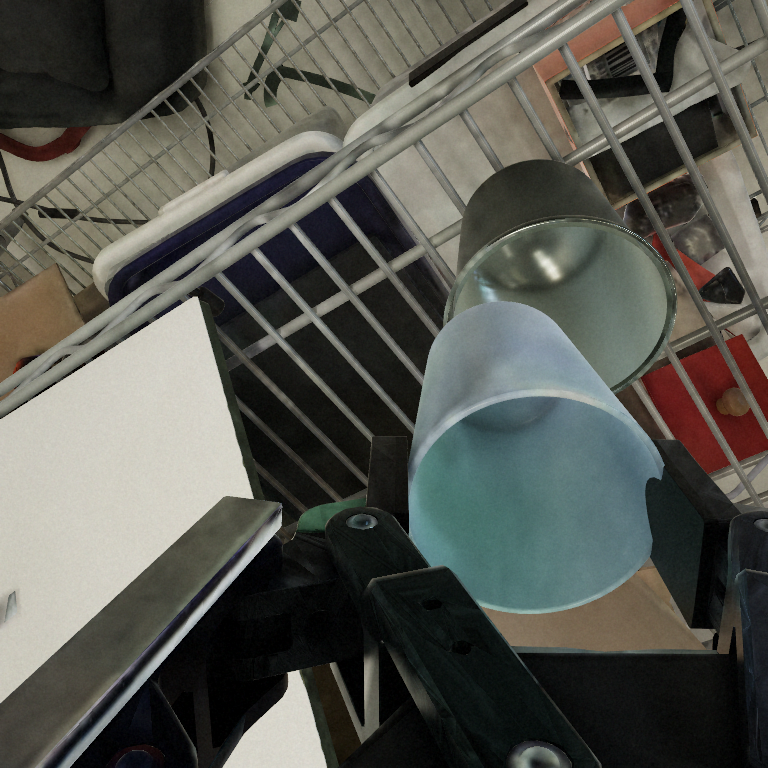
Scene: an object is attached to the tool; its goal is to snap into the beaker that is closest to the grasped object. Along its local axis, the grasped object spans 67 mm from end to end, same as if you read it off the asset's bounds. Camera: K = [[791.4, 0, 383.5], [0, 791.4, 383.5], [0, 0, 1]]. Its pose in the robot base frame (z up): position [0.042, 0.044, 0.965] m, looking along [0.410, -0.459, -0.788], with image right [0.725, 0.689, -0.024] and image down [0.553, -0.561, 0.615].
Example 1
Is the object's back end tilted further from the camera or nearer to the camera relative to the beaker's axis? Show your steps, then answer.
If it were straight, the object would be seen about 37° from end-on
It's seen about 25° from end-on
Its back end leans 37 - 25 = 12° nearer to the camera, so its leading end points further from the camera
Answer: Nearer
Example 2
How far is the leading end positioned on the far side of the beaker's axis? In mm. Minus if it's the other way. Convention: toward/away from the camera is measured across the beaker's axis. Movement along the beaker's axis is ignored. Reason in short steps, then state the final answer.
Leading end at (498, 368), beaker at (558, 324)
Gap along the axis ≈ 40.8 mm
Pushed straight in, it lands at (487, 290)
Its miss has a component of 48.4 px nearer to the camera
Scale that way ≈ 2.62 px/mm
Offset = 48.4 / 2.62 = 18.5 mm
Answer: -18.5
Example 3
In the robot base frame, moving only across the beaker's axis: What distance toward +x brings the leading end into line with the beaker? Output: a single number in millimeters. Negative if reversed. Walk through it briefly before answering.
Move to the right ≈ 19.8 mm, along [0.50, 0.86, 0.00]
Move further from the camera ≈ 18.5 mm, along [0.86, -0.50, 0.00]
x: 19.8 × 0.5 + 18.5 × 0.86 = 25.8 mm
Answer: 25.8
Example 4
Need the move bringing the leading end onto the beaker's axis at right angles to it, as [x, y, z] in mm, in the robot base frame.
[25.9, 7.7, 0.0]
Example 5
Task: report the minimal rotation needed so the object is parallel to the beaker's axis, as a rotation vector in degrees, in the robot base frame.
[9, 9, 0]
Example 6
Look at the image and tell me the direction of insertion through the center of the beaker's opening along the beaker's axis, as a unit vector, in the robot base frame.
[0.00, 0.00, -1.00]
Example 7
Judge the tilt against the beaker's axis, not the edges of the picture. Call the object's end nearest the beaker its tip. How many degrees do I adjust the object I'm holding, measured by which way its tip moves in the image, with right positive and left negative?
3°
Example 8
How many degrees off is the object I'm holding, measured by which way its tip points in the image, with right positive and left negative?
-3°
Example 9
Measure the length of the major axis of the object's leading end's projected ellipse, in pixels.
146
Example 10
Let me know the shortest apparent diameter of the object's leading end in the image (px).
131
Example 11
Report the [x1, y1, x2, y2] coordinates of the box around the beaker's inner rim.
[448, 222, 672, 409]
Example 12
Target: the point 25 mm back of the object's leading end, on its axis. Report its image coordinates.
(509, 409)
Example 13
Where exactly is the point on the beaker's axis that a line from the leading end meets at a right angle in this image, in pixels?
(580, 404)
